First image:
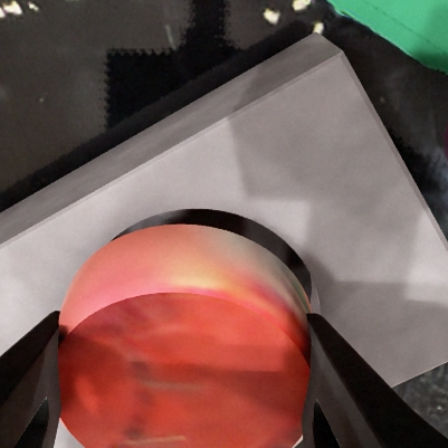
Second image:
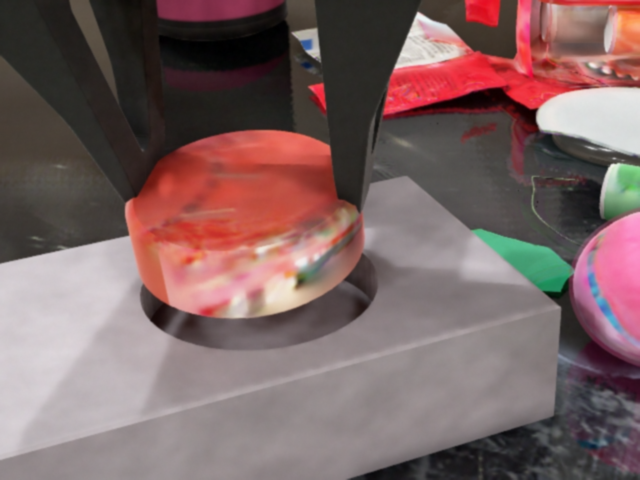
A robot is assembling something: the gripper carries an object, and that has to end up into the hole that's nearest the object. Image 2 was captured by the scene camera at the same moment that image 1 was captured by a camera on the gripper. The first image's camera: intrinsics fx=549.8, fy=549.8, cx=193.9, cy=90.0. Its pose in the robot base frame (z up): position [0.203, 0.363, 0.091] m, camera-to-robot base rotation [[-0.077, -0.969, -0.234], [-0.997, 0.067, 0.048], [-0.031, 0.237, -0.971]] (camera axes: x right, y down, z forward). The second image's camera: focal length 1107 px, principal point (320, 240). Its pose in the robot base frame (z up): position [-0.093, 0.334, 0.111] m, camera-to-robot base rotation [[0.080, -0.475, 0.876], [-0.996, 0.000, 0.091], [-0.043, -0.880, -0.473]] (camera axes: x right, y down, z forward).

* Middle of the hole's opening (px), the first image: (198, 319)
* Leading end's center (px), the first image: (187, 321)
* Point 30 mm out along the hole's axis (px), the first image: (194, 431)
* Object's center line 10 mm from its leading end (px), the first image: (184, 360)
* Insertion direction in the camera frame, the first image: [0.03, -0.24, 0.97]
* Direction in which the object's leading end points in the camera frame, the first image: [0.05, -0.37, 0.93]
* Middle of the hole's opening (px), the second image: (259, 283)
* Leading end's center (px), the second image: (251, 251)
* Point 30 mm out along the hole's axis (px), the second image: (249, 164)
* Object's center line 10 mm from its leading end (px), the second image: (246, 215)
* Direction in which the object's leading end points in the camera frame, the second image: [0.09, 0.81, 0.58]
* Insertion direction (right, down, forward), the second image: [0.04, 0.88, 0.47]
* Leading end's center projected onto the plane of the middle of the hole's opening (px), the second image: (253, 274)
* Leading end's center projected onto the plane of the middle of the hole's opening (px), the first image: (188, 303)
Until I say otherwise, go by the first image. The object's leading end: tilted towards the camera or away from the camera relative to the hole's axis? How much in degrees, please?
8.0° towards
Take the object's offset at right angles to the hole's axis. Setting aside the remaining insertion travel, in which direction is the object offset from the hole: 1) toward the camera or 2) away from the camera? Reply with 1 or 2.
1
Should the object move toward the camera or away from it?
away
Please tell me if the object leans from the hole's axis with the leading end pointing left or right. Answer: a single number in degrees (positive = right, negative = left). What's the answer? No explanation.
+0.9
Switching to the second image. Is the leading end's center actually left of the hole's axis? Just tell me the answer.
Yes
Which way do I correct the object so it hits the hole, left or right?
right
